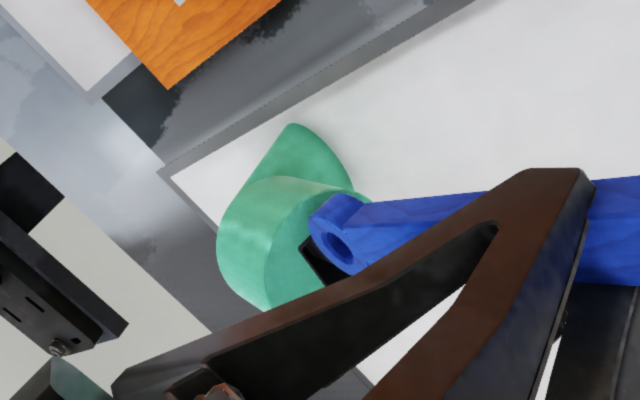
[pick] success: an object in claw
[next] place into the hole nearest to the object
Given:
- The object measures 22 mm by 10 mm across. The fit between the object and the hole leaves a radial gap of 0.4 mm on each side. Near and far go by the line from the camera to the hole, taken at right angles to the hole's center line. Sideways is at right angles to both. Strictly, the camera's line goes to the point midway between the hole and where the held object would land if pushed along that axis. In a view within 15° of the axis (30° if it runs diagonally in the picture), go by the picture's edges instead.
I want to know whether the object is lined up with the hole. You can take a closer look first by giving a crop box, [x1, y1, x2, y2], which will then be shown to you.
[250, 100, 500, 350]
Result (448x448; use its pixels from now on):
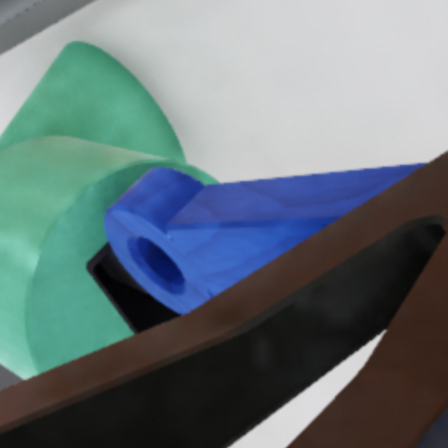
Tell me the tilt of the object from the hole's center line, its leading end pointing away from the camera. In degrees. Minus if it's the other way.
7
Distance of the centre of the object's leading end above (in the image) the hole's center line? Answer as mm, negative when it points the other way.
7.2
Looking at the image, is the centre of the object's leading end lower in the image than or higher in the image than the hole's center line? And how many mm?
Higher, 7.2 mm
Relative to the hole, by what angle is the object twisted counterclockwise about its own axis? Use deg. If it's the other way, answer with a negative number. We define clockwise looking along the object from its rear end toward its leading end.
-3
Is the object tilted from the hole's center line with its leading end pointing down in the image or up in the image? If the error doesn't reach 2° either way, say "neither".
Down
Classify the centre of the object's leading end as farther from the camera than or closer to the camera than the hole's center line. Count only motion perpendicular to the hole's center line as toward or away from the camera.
Closer
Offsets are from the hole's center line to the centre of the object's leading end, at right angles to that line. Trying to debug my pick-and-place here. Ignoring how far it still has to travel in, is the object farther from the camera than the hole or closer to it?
Closer
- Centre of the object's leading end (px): [141, 243]
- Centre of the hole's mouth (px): [150, 295]
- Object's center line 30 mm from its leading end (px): [253, 242]
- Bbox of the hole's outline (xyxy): [91, 223, 204, 364]
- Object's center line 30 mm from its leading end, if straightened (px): [260, 286]
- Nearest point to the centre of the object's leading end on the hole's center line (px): [163, 301]
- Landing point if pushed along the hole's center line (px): [128, 239]
